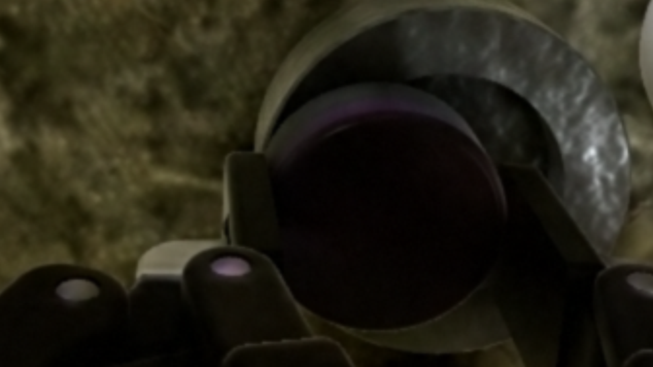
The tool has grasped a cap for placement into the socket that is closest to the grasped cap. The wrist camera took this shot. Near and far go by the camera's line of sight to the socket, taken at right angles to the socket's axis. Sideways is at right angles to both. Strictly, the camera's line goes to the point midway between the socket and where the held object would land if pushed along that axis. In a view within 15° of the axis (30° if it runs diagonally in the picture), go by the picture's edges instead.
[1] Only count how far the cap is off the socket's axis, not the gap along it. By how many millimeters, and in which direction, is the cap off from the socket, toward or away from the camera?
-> 5.8 mm toward the camera
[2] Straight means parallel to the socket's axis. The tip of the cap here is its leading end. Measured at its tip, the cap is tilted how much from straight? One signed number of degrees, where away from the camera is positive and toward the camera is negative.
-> -4°
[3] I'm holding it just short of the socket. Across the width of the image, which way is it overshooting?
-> To the left.
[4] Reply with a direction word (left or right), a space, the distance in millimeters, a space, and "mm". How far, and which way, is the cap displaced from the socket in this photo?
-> left 11.6 mm
